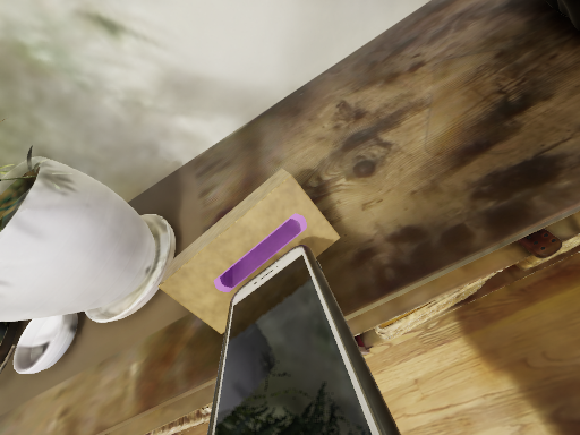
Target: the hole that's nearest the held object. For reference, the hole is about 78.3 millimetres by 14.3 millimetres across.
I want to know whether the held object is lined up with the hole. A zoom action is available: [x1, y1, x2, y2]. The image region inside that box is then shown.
[60, 75, 420, 435]
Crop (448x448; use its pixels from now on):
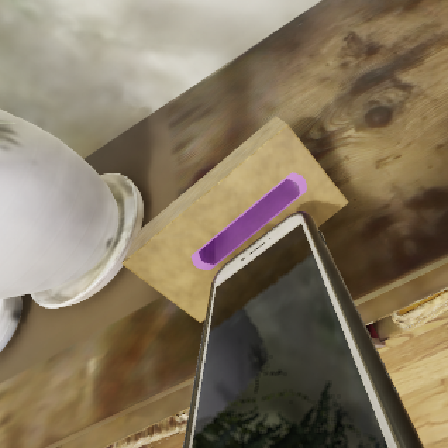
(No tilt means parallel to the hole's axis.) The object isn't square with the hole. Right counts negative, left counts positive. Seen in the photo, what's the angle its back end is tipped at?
4°
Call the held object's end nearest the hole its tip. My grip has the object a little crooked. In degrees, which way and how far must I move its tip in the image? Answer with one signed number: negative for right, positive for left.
4°
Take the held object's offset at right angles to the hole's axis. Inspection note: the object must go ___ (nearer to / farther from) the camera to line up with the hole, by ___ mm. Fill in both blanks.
Nearer to, 8 mm
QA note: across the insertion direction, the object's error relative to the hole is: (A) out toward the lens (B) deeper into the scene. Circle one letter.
B
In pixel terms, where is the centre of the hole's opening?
[249, 222]
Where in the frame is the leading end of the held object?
[260, 243]
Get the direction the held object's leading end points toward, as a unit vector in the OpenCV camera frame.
[-0.12, -0.30, 0.94]
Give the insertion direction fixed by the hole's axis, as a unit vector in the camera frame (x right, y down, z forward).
[-0.20, -0.31, 0.93]
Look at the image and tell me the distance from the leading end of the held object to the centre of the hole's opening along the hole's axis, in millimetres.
13 mm
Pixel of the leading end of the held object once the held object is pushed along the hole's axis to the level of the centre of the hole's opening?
[258, 232]
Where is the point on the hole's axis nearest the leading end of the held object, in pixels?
[251, 232]
